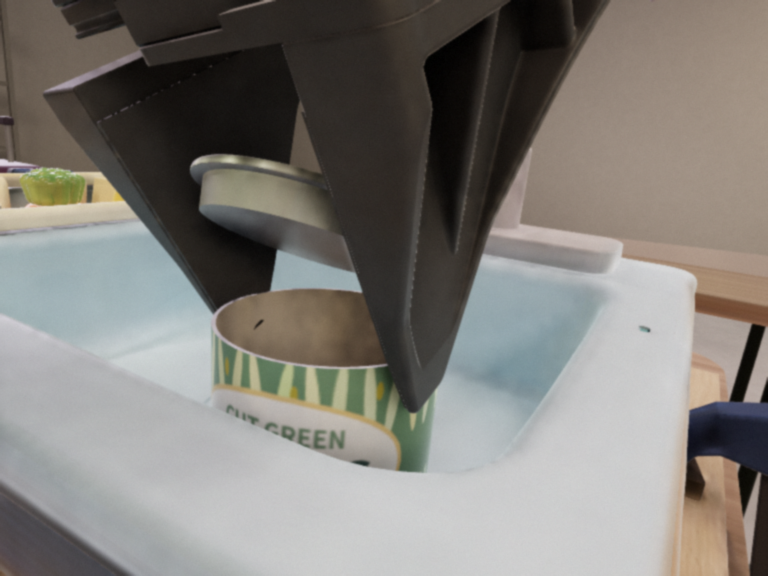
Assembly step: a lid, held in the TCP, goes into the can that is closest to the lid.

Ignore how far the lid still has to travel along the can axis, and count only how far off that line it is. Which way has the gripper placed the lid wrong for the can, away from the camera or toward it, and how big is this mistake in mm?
Toward the camera, 5 mm.
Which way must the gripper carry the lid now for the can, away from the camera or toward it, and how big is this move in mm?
Away from the camera, 5 mm.
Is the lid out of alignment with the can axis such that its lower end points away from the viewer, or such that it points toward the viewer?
toward
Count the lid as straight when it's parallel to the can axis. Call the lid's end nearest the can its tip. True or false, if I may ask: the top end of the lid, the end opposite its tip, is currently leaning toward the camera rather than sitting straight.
False
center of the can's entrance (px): [330, 320]
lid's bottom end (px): [314, 247]
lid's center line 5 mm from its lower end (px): [320, 228]
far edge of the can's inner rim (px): [331, 289]
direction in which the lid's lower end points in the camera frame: [-0.28, 0.95, -0.11]
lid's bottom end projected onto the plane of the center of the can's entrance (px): [310, 326]
